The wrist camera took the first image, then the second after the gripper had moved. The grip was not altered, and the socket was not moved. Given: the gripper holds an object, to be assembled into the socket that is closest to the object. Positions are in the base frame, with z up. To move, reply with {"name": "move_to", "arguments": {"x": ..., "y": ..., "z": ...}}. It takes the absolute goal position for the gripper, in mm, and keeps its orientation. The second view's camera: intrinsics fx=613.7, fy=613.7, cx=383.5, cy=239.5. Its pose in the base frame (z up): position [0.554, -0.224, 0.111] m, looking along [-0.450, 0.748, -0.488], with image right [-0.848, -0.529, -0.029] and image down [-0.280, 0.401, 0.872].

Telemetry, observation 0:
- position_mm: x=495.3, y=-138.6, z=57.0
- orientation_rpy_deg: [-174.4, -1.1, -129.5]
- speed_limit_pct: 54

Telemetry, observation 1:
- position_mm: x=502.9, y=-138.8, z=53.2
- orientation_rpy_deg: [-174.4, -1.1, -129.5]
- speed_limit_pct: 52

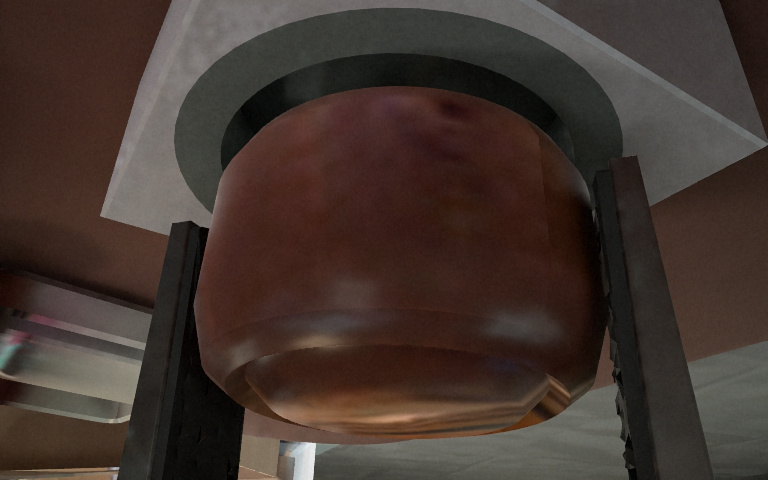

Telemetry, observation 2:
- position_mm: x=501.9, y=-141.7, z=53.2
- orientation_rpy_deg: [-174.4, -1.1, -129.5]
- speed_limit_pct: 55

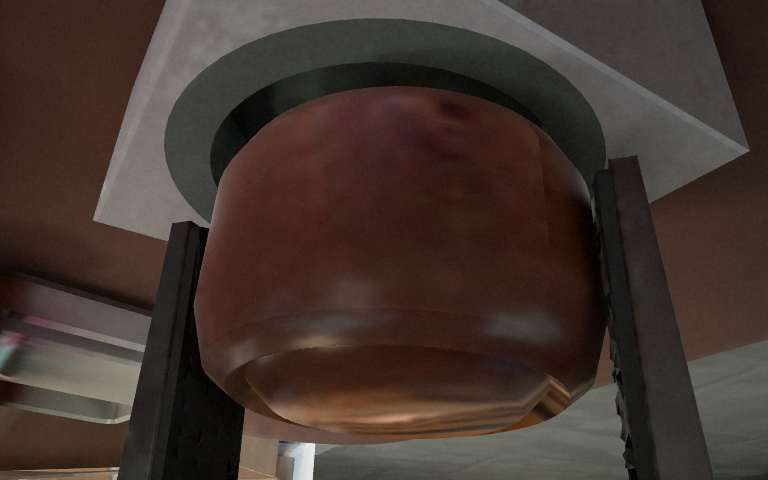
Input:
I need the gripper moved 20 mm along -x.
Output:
{"name": "move_to", "arguments": {"x": 481.9, "y": -141.7, "z": 53.2}}
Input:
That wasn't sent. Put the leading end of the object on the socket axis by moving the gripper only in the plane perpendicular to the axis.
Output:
{"name": "move_to", "arguments": {"x": 503.1, "y": -136.5, "z": 53.2}}
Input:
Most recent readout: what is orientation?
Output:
[-174.4, -1.1, -129.5]
